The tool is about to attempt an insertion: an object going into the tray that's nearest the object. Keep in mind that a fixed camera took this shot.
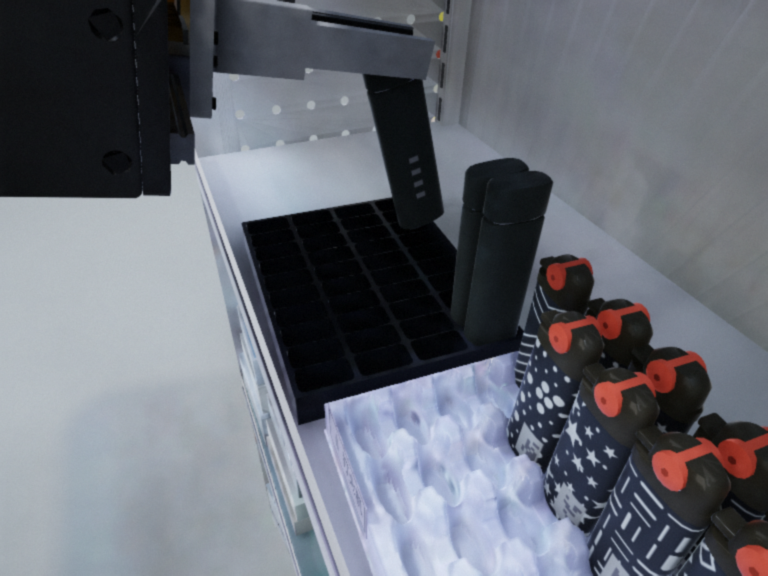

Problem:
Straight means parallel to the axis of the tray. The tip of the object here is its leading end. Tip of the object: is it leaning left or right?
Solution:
Right.

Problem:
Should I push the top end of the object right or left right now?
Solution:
Right

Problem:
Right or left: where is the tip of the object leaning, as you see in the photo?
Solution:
right

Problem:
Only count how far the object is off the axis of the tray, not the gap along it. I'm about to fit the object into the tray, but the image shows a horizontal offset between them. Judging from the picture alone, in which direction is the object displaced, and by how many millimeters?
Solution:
Left, 2.9 mm.

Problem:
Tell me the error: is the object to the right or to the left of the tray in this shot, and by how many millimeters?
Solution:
To the left, 2.9 millimeters

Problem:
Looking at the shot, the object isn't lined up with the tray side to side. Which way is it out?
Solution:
Left

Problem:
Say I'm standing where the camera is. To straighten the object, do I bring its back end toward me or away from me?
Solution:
Away

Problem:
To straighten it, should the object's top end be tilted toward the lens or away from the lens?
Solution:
Away from the lens, 7 degrees.
